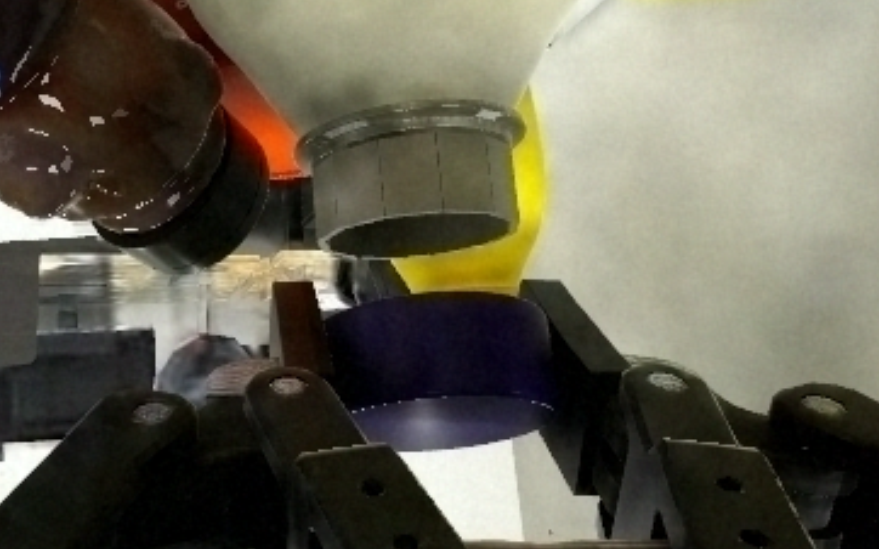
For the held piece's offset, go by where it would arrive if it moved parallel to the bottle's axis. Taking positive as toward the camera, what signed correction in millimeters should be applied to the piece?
+3.0 mm
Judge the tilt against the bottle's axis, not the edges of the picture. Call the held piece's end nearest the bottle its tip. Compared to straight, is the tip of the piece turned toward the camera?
No
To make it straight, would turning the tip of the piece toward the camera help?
Yes
